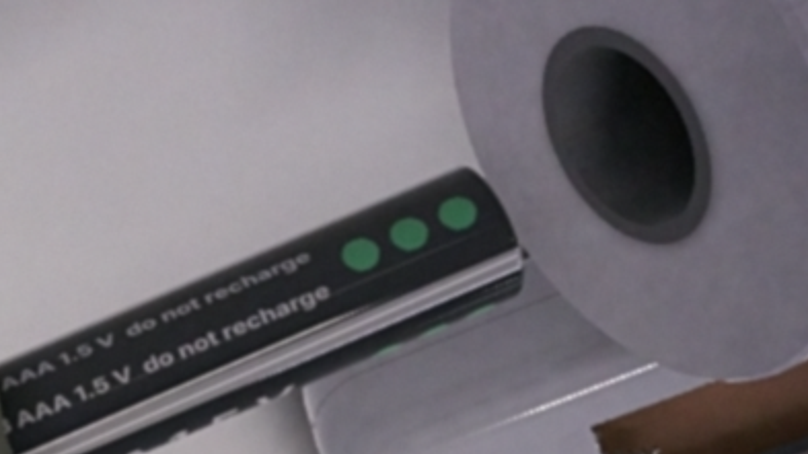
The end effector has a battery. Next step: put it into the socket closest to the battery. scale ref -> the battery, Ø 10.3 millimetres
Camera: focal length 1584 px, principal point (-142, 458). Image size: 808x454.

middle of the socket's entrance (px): (621, 137)
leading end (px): (492, 228)
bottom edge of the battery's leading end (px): (521, 295)
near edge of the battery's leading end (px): (515, 216)
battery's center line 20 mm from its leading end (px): (228, 340)
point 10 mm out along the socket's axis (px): (505, 196)
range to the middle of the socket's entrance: 13.1 cm
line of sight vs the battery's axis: 71°
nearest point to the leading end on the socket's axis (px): (467, 215)
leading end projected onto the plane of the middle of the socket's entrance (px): (649, 149)
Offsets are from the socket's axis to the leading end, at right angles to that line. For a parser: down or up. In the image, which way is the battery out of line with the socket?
down
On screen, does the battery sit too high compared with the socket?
No
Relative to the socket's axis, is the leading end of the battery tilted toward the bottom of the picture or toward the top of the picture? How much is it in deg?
4° down
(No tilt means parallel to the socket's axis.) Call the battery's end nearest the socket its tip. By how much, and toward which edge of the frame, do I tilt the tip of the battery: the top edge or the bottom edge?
4° toward the top edge
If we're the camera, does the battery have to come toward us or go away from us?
away from us
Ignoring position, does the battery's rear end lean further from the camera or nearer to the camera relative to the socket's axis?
further
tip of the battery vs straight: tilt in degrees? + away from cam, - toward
-10°
